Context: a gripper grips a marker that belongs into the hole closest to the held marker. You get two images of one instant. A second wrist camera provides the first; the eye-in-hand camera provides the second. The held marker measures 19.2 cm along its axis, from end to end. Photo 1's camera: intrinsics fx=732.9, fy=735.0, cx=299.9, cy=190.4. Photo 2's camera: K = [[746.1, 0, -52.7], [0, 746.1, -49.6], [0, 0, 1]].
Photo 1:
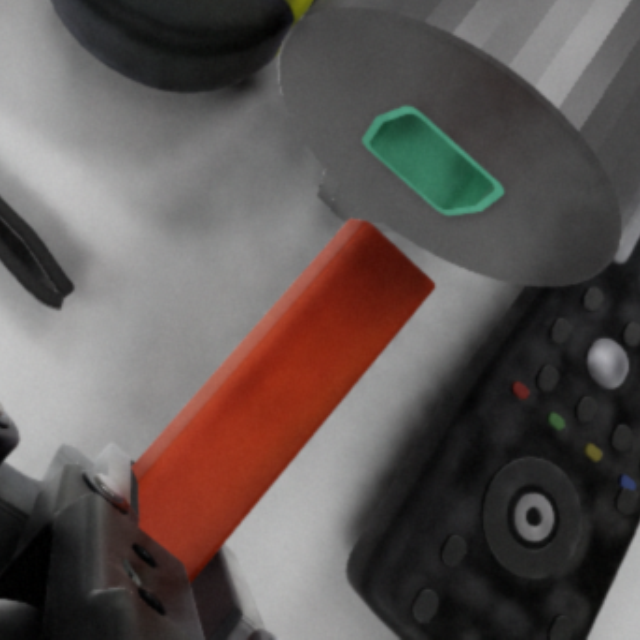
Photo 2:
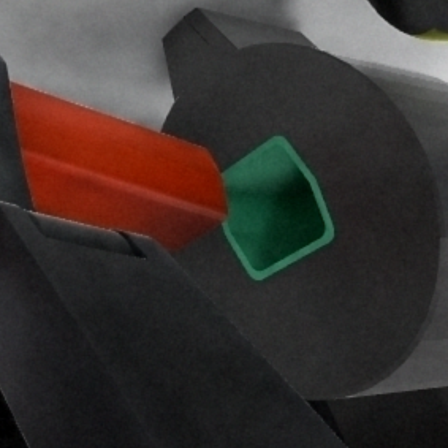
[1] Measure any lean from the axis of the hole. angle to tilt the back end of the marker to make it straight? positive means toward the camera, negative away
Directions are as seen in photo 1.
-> +9°
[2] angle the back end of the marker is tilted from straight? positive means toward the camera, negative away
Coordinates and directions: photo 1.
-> -9°
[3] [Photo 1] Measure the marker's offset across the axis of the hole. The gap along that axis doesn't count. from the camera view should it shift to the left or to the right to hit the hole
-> to the left
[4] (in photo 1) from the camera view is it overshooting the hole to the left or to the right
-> to the right
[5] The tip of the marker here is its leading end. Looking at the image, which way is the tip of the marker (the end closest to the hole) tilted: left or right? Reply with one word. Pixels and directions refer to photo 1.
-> right
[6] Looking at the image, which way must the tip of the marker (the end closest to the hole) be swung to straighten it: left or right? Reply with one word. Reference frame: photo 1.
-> left
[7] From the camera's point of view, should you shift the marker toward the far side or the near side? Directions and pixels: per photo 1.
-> The near side
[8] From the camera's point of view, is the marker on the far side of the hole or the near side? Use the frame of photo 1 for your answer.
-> The far side
